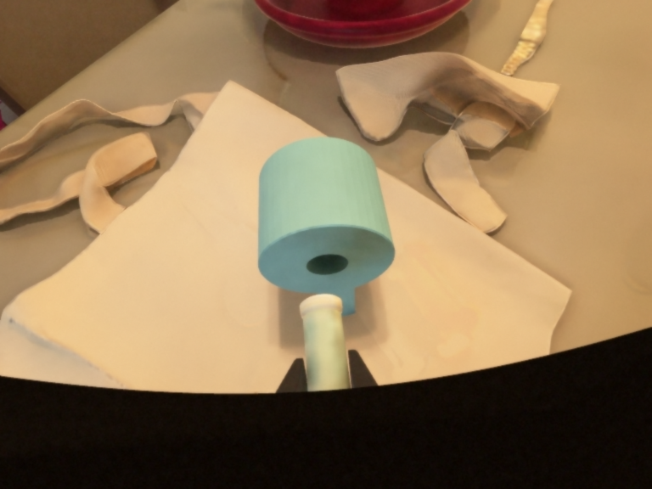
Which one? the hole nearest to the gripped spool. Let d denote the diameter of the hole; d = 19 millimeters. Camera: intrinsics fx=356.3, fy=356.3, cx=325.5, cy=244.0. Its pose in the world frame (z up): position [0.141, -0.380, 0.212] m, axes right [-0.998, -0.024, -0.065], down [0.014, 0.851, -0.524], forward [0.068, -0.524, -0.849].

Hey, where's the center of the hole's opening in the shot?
(327,265)
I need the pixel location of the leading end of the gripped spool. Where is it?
(320,302)
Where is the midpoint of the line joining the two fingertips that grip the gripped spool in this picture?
(327,366)
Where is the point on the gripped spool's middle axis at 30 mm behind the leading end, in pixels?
(327,374)
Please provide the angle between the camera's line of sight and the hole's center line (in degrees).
61°
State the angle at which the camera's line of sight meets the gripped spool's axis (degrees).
67°
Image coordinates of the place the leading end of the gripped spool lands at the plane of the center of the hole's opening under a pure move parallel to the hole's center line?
(317,268)
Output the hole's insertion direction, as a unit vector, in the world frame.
[0.12, -0.99, 0.00]
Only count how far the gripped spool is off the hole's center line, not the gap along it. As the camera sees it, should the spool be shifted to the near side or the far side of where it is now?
the near side
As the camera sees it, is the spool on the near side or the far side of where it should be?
the far side
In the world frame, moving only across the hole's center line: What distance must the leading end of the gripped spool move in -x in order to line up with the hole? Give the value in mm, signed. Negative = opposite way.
5
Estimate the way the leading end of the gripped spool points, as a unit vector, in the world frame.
[0.12, -0.99, -0.01]
